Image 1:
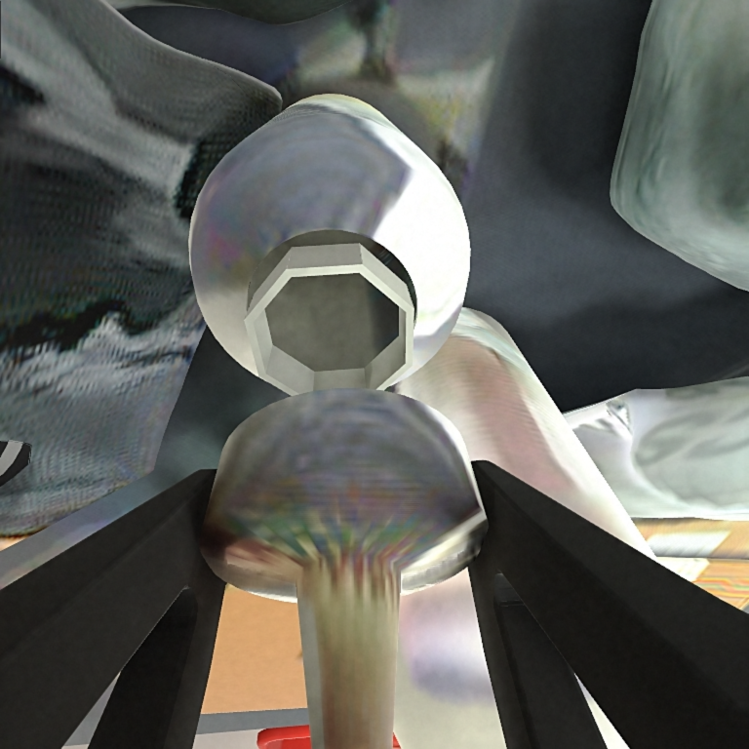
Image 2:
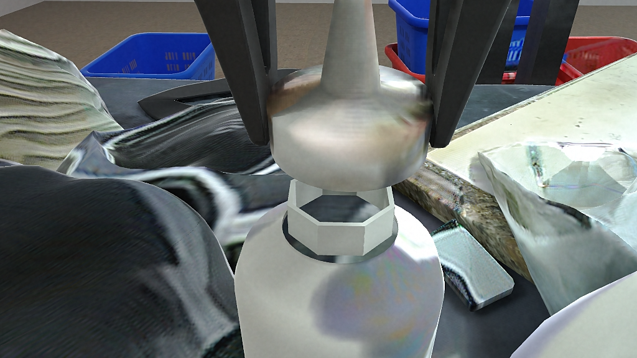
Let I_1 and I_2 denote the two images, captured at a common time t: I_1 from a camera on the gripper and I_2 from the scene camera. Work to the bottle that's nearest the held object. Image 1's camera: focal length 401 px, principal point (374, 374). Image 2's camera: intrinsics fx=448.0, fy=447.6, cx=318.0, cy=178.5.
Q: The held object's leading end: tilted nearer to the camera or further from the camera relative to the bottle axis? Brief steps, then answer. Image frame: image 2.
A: If it were straight, the held object would be seen about 61° from end-on
It's seen about 56° from end-on
Its back end leans 61 - 56 = 5° nearer to the camera, so its leading end points further from the camera
Answer: Further

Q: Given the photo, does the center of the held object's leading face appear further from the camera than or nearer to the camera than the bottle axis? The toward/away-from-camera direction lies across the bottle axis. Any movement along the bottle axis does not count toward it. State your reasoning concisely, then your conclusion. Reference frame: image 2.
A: Image 2: leading end at (348, 144), bottle at (340, 192)
Image 1: leading end at (346, 470), bottle at (332, 344)
Let g be the gap along the axis, d the offset away from image 2's camera, and s the offset to the right in image 2
s ≈ 1.7 mm
In image 2 it looks 11.5 mm out along the axis: 0.82 g + 0.57 d = 11.5
In image 1 it looks 19.5 mm out along the axis: 0.53 g - 0.84 d - 0.08 s = 19.5
Solving: g = 21.0 mm, d = -10.1 mm
Answer: Nearer
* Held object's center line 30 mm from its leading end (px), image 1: (352, 724)
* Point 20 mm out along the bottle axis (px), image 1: (330, 419)
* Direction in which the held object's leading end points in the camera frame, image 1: [-0.07, -0.67, 0.74]
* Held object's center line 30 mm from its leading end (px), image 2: (352, 19)
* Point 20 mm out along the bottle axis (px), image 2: (341, 129)
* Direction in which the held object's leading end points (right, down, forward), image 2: [0.01, 0.79, 0.62]
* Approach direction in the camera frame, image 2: [0.01, 0.84, 0.54]
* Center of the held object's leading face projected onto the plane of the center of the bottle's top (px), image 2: (346, 214)
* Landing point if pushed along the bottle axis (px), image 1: (345, 387)
